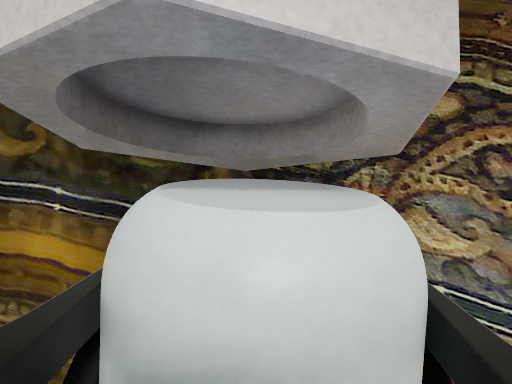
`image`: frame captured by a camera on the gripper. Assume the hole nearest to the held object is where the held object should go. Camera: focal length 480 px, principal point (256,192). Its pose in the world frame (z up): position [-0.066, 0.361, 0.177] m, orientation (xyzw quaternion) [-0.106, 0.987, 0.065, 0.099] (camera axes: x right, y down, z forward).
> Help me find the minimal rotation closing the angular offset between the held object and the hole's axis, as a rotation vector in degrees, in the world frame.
[17, 3, 3]
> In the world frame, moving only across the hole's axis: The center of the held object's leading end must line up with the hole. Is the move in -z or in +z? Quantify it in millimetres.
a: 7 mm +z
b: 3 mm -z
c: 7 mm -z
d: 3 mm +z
d
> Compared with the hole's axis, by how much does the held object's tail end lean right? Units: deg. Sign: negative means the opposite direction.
+1
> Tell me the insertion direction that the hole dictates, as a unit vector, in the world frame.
[0.20, -0.94, -0.27]
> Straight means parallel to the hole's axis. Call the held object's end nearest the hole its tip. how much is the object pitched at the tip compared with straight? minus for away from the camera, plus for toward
+17°
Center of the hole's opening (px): (216,123)
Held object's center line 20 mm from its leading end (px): (263,282)
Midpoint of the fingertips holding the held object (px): (264,288)
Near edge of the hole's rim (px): (207,57)
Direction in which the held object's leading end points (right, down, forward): [0.04, -0.99, -0.14]
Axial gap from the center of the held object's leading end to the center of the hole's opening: 15 mm
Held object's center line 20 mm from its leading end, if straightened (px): (263,287)
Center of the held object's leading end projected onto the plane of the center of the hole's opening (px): (270,125)
